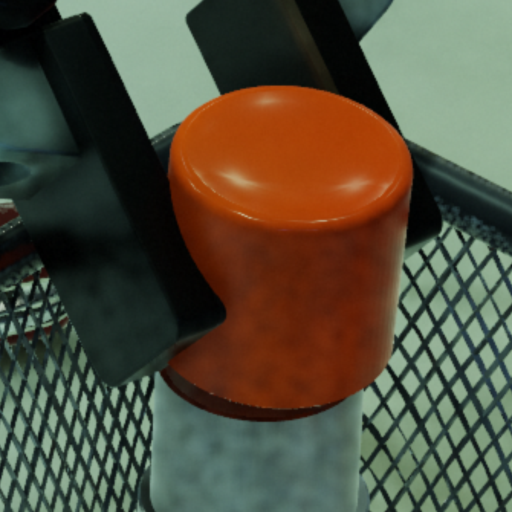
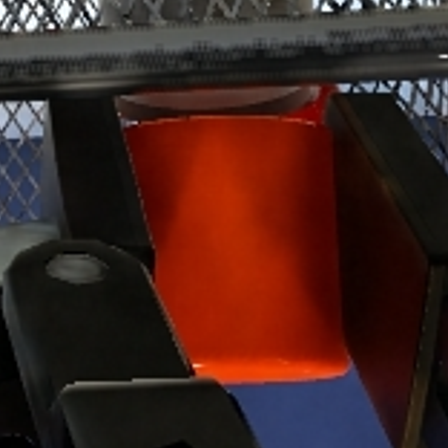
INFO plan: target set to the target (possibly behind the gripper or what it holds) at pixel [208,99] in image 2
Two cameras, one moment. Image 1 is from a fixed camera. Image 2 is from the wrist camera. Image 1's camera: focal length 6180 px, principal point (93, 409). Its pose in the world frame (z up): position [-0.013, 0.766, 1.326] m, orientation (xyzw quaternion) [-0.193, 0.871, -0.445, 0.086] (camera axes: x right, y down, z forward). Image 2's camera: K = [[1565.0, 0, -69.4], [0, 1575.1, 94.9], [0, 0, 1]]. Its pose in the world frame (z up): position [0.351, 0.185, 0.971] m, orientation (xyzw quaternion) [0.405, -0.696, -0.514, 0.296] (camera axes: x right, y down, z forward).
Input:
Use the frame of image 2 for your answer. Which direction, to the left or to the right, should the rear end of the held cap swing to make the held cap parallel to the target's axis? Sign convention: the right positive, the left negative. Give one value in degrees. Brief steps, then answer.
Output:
Leading end at (209, 142)
20 mm back along its center line: (218, 327)
If it were straight, that would be at (218, 325)
The difference has a component of 0.5 px to the left
At about 9.57 px/mm, that's 0.5 / 9.57 = 0.1 mm
Its rear end leans asin(0.1 / 20) = 0° that way
So: 0
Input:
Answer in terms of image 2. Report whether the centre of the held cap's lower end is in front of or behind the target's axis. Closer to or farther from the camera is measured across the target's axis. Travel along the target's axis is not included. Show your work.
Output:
Image 2: leading end at (209, 142), target at (208, 99)
Image 1: leading end at (272, 333), target at (260, 358)
Let g be the gap along the axis, d the offset away from image 2's camera, and s the offset to the right in image 2
s ≈ -0.1 mm
In image 2 it looks 4.6 mm out along the axis: 0.96 g + 0.29 d = 4.6
In image 1 it looks 1.2 mm across the axis (right is positive): 0.76 d + 0.65 s = 1.2
Solving: g = 4.3 mm, d = 1.7 mm
So: Behind
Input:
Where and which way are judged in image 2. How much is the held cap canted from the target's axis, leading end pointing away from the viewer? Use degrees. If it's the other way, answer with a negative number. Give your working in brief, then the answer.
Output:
If it were straight, the held cap would be seen about 75° from end-on
It's seen about 79° from end-on
Its rear end leans 79 - 75 = 4° away from the viewer, so its leading end points toward the viewer
So: -4
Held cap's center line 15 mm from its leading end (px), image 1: (284, 227)
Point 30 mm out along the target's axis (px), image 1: (271, 136)
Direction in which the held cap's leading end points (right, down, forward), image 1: [-0.07, 0.78, 0.63]
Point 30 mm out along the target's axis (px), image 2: (222, 377)
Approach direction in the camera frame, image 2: [0.01, -0.96, 0.30]
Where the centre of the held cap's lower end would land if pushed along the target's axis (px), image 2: (207, 103)
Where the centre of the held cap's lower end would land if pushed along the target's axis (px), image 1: (270, 365)
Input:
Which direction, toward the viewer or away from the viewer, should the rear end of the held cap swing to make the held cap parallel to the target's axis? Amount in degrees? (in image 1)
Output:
Away, 3 deg
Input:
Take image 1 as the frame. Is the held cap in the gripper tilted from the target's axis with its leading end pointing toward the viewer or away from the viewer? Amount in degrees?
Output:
Away, 3 deg
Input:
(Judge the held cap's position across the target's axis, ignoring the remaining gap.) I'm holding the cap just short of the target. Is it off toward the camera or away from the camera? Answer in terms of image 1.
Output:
It's off toward the camera.
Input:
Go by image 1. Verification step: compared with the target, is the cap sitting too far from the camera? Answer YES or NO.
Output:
NO
